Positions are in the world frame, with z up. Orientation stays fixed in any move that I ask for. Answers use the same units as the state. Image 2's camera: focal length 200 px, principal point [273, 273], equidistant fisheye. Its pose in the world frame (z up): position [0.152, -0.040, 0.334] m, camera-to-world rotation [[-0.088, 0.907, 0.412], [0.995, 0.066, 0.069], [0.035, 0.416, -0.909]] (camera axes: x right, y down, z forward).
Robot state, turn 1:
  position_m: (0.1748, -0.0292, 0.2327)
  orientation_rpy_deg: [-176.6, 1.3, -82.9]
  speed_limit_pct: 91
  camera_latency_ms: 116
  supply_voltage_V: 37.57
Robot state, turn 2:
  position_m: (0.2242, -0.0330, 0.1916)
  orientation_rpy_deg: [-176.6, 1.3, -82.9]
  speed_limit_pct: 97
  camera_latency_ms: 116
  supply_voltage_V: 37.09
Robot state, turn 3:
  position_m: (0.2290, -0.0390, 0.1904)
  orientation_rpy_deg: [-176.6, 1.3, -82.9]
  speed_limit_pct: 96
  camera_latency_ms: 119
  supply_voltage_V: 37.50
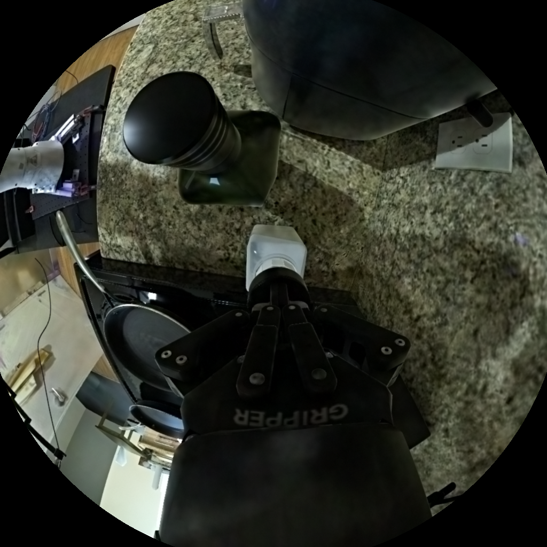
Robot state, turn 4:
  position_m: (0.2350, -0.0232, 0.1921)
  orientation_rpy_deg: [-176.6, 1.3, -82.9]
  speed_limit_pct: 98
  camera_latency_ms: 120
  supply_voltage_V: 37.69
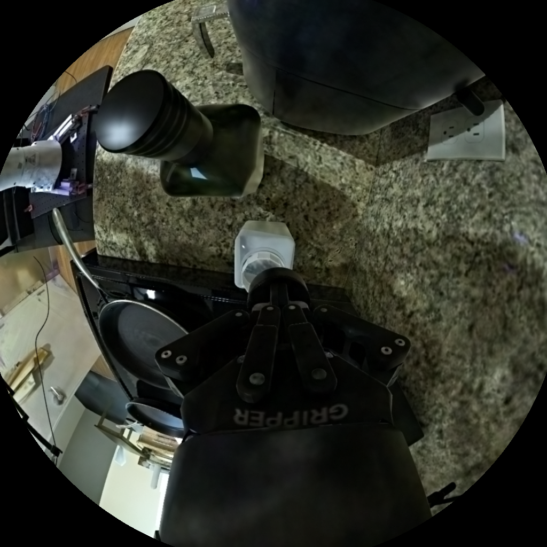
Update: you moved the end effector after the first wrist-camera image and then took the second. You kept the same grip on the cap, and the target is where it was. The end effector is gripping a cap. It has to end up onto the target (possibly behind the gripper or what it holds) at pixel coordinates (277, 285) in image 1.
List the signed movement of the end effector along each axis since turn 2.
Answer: (0.0108, 0.0098, 0.0005)
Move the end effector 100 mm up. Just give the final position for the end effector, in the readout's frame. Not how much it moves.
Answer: (0.2350, -0.0232, 0.2921)
